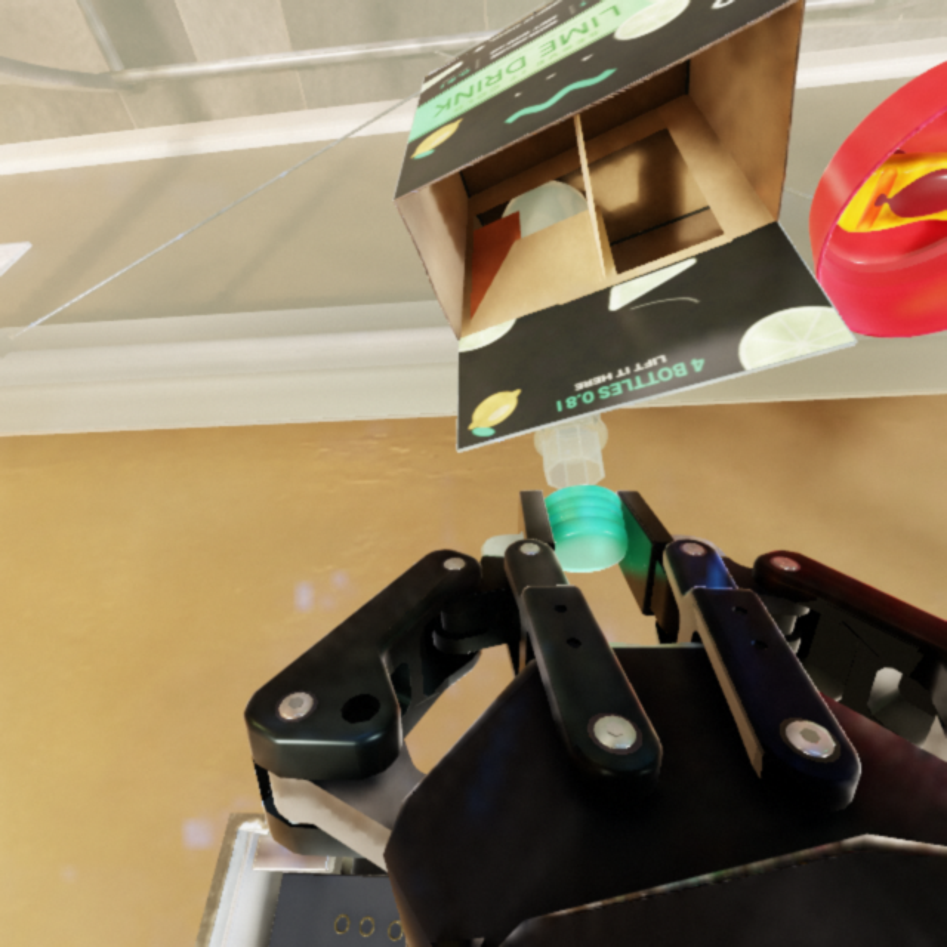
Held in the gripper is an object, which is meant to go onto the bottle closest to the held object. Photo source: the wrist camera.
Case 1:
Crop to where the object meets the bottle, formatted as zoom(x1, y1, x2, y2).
zoom(460, 440, 640, 620)
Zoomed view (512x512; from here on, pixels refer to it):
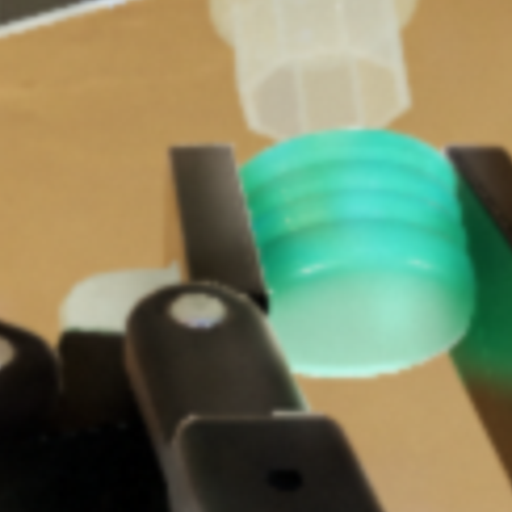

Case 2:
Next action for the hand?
Shift the object 1.5 mm away from the camera. Then slide it straight on.
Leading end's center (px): (337, 192)
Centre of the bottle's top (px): (324, 98)
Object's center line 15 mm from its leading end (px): (354, 311)
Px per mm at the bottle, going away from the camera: 5.1
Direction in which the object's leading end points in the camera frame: [0.00, -0.79, 0.61]
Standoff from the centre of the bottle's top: 14.2 mm
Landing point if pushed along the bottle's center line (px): (325, 90)
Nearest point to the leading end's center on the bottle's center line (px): (336, 200)
